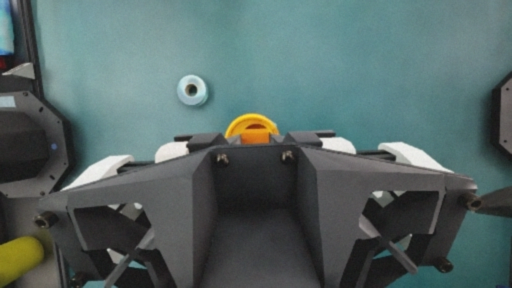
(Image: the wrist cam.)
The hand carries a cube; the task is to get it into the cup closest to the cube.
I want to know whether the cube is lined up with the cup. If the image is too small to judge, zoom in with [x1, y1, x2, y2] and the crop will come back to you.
[200, 100, 300, 200]
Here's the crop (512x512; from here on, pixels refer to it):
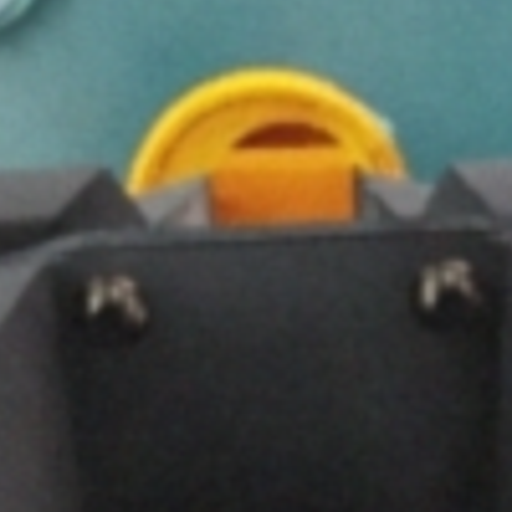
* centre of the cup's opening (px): [265, 218]
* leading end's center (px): [286, 208]
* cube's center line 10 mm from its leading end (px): [286, 219]
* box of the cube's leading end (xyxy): [222, 145, 349, 270]
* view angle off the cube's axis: 11°
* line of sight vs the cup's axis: 7°
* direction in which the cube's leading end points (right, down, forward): [0.02, -0.21, 0.98]

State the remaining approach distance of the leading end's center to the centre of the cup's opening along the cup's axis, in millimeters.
Hard to tell from nearly end-on: about 0 to 18 mm. A look from the side would settle it.
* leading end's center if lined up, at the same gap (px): [264, 219]
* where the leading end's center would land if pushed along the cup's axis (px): [288, 208]

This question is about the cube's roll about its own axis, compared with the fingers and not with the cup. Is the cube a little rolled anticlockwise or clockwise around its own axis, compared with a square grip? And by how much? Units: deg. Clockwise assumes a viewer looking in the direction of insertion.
0°

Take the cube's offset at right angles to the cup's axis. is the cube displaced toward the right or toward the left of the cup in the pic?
toward the right

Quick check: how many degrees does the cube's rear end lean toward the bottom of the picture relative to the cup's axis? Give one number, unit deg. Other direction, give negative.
8

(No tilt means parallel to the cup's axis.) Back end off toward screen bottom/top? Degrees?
Toward screen bottom, 8°
